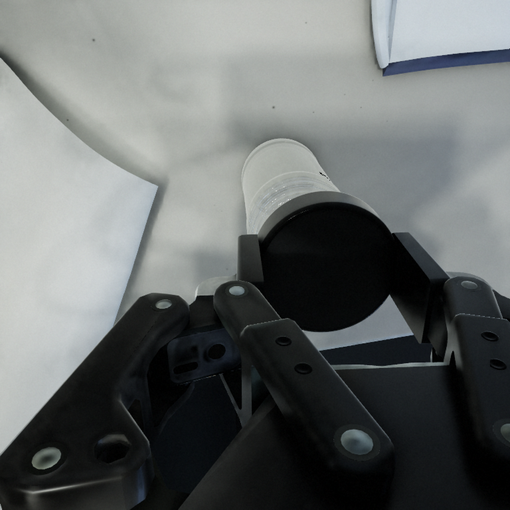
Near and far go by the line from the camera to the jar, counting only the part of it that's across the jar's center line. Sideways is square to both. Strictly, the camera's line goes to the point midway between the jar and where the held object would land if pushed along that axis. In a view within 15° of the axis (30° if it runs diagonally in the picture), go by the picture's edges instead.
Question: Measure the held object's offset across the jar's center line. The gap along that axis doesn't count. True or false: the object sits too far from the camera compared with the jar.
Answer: False
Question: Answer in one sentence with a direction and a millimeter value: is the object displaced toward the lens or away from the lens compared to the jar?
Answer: It is displaced 5.8 mm toward the lens.
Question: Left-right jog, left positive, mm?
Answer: 3.5 mm
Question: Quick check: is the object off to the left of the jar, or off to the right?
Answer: It's off to the right.
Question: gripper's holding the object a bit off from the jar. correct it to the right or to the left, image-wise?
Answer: to the left
